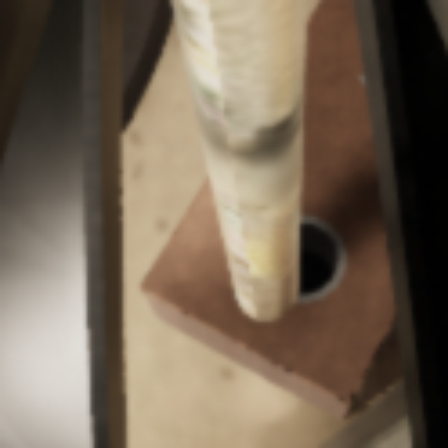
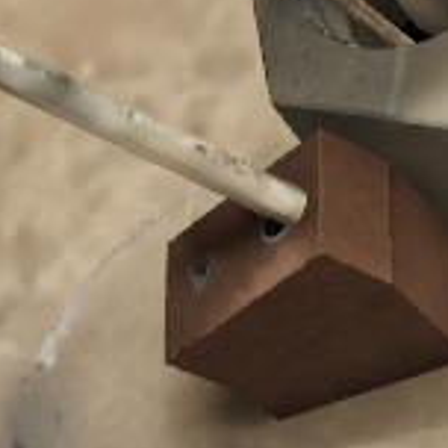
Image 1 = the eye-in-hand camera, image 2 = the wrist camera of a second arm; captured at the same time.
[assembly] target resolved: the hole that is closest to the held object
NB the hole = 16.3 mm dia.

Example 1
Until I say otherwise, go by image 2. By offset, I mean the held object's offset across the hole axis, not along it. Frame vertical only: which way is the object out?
Toward the top
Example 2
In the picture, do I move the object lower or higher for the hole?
Move it lower in the picture.
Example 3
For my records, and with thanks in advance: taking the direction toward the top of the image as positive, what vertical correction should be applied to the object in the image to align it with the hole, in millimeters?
-5 mm
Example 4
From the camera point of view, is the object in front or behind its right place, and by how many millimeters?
In front, 9 mm
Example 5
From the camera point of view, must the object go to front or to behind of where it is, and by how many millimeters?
To behind, 9 mm
